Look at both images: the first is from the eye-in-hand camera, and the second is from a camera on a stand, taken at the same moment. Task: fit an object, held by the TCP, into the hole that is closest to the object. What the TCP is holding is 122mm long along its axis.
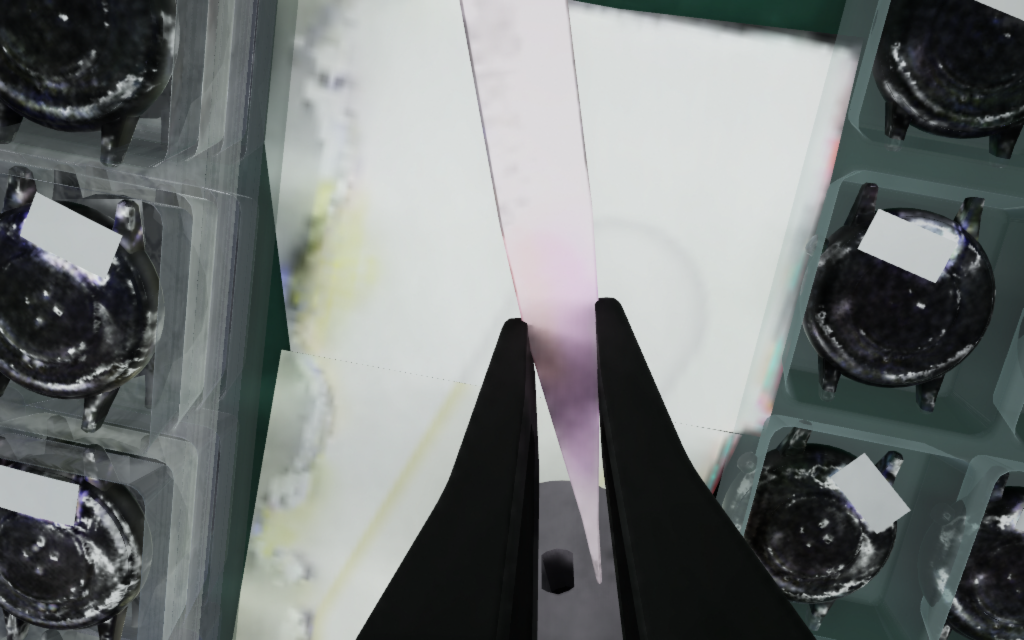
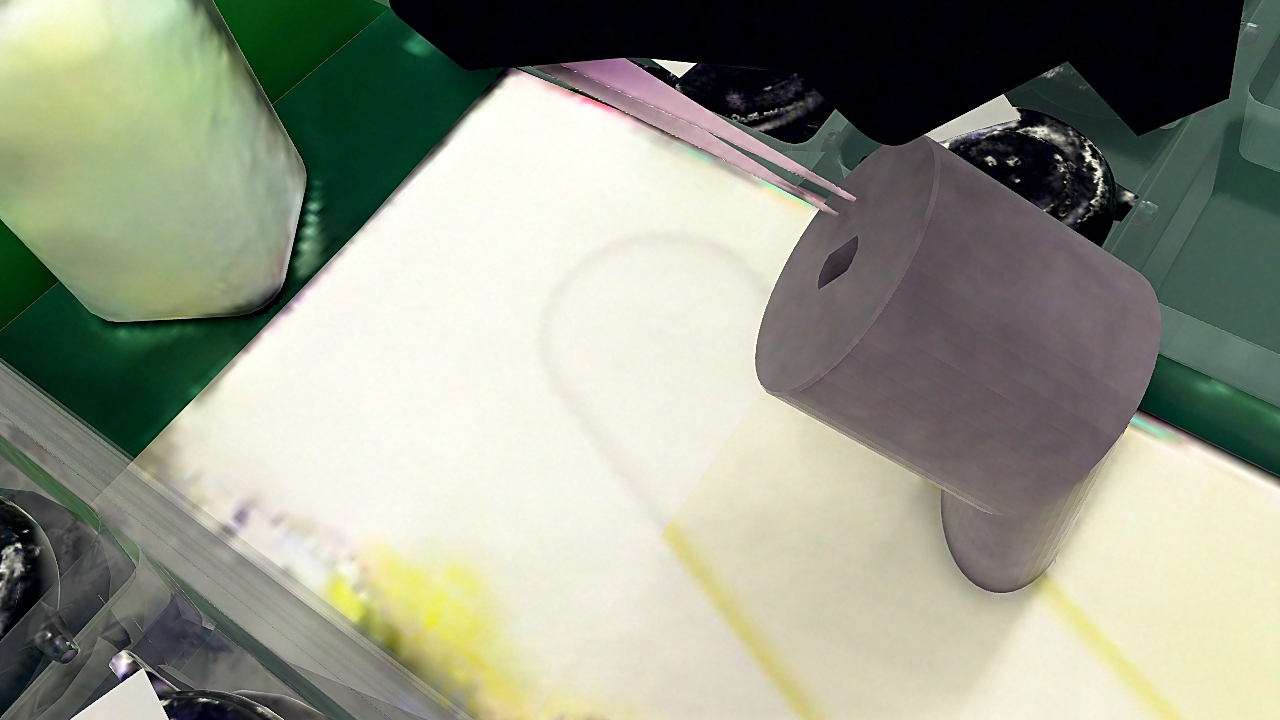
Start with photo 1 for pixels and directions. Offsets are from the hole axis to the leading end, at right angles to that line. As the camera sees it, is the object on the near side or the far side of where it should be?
the near side
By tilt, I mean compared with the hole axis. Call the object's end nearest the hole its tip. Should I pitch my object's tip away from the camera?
Yes.
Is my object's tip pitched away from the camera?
No.
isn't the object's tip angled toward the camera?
yes
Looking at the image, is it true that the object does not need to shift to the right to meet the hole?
Yes
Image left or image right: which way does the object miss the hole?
Image right
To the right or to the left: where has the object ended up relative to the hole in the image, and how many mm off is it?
To the right, 8.4 mm
